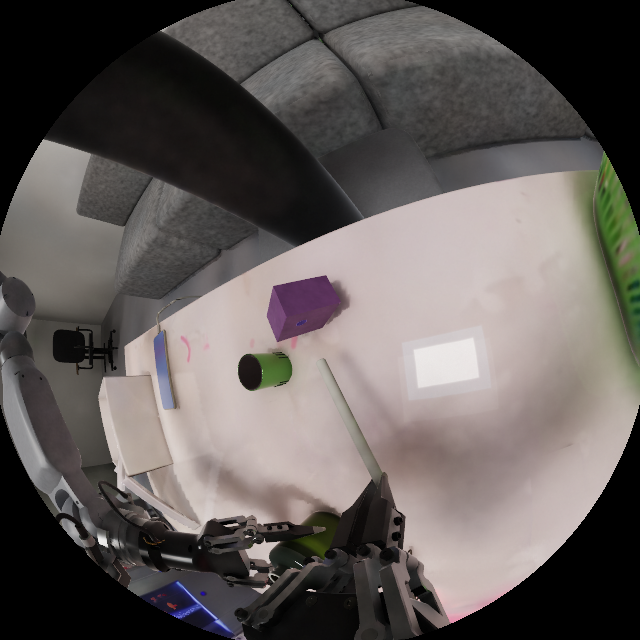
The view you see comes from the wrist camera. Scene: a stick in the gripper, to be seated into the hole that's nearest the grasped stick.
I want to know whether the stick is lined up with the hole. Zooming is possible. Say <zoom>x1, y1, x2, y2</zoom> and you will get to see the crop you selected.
<zoom>270, 310, 370, 410</zoom>
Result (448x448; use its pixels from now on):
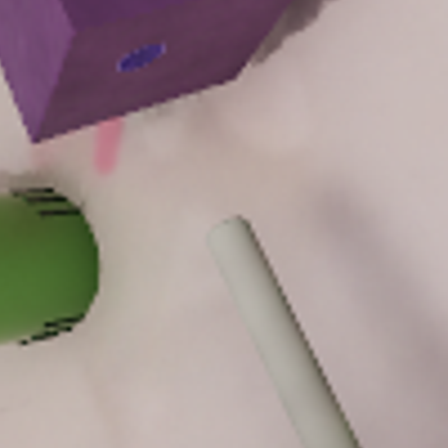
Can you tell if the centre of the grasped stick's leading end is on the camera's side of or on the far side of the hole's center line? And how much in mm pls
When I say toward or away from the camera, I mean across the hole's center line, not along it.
Can't tell exactly from this view: somewhere between 7.0 mm to the camera's side and 3.0 mm to the far side. A closer look or another angle would help.
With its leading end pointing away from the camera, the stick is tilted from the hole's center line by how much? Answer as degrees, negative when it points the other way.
11.0
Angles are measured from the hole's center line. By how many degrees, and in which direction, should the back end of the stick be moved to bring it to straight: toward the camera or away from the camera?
11.0°, away from the camera
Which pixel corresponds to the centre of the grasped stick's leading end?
(225,228)
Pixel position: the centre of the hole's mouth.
(141,57)
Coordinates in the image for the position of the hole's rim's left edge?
(118,68)
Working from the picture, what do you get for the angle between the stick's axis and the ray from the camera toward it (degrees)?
69.8
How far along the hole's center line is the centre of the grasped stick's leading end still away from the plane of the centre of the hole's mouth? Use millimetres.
34.2 mm
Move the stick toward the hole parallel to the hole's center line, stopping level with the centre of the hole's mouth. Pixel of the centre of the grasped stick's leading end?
(143,53)
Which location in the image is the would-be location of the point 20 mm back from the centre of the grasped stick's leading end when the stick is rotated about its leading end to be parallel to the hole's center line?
(277,336)
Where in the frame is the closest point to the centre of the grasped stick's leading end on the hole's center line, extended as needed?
(222,231)
